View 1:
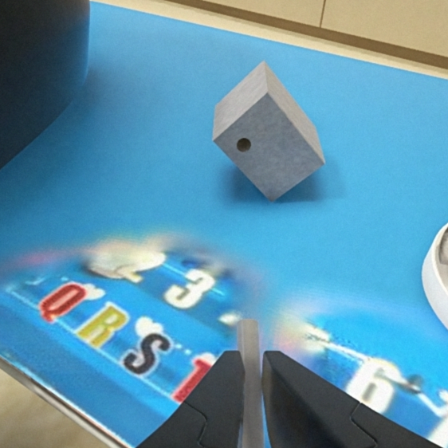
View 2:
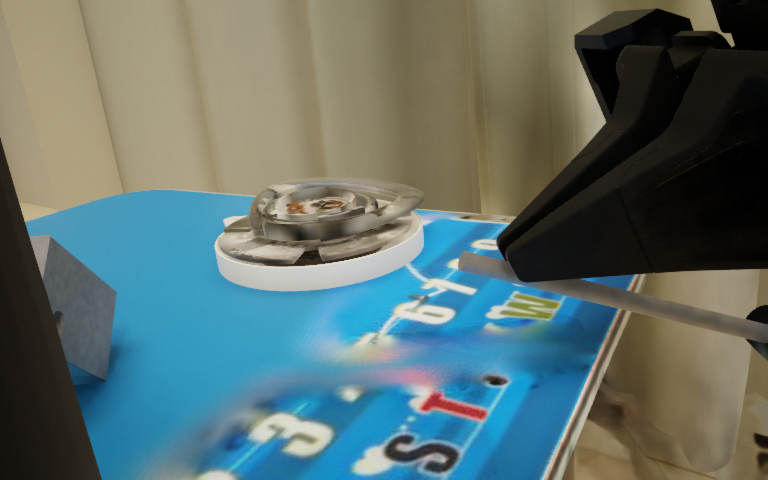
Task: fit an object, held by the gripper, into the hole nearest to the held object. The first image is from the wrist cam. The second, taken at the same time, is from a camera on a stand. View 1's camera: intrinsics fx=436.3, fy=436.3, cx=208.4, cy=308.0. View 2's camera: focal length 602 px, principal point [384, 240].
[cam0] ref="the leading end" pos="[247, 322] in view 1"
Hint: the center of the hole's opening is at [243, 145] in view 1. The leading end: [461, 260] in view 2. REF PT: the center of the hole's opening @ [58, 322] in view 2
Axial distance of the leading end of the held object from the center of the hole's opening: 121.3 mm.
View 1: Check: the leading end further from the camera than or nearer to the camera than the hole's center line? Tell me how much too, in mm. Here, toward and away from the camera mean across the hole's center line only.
Nearer, 8.3 mm

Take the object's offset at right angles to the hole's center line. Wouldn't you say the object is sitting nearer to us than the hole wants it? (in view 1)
Yes

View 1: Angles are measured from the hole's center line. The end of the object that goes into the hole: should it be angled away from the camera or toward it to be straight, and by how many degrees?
Away from the camera, 21°

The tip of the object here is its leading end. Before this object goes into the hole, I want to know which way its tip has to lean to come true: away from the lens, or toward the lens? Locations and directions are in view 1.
Away from the lens

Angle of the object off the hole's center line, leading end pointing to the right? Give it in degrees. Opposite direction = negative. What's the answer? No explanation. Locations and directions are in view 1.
-1

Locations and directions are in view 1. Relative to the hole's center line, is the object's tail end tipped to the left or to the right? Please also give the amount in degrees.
Right, 1°

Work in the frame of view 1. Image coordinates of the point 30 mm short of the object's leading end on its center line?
[252, 433]

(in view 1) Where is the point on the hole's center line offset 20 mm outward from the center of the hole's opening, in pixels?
[244, 165]

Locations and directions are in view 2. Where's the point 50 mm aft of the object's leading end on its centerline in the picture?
[612, 296]

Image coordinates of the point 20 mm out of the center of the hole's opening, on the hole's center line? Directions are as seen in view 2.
[125, 316]

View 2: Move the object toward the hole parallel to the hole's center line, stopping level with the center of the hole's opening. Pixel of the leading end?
[49, 298]

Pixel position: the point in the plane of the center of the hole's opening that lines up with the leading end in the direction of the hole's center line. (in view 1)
[243, 128]
